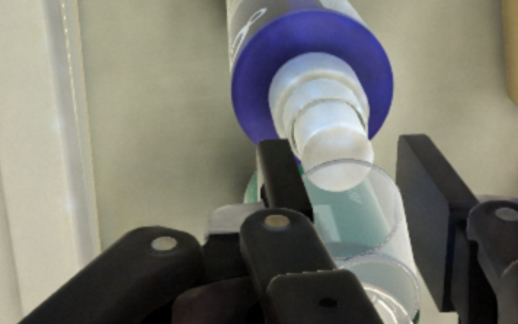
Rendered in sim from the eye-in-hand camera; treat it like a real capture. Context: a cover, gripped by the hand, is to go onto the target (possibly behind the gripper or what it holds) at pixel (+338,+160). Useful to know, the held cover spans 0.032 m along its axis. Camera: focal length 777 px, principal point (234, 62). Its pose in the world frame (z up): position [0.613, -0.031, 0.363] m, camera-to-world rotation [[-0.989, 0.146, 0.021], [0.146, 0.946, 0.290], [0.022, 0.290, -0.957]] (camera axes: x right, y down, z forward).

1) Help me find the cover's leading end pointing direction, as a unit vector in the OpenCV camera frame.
[-0.02, -0.34, 0.94]

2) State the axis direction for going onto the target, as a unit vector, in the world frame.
[0.00, 0.00, -1.00]

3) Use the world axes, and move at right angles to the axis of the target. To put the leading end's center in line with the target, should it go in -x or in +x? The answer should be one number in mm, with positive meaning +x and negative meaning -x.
-2.2

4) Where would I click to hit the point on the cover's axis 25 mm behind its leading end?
(363, 278)

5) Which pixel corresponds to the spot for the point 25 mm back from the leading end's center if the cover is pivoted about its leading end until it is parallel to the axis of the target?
(363, 272)

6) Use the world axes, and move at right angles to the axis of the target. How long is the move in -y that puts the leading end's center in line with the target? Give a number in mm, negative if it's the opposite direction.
2.8

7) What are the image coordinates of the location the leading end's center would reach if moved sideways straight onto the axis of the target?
(351, 197)

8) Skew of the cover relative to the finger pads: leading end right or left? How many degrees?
Right, 2°

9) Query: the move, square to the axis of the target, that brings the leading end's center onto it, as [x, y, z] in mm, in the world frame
[-2.2, -2.8, 0.0]

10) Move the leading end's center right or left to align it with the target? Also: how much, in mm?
Right, 2.7 mm

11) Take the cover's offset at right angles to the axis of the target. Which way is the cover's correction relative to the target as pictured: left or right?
Right

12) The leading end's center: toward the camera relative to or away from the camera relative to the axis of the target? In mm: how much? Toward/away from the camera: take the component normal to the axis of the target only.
Away, 2.3 mm

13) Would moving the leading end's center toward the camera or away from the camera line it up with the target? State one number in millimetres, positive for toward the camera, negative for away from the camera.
2.3

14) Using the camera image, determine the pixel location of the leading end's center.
(343, 210)

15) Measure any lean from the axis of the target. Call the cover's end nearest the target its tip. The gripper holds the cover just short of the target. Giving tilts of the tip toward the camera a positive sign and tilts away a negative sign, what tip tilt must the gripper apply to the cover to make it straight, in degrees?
-3°

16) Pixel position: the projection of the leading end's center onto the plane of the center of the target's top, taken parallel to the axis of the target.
(330, 171)
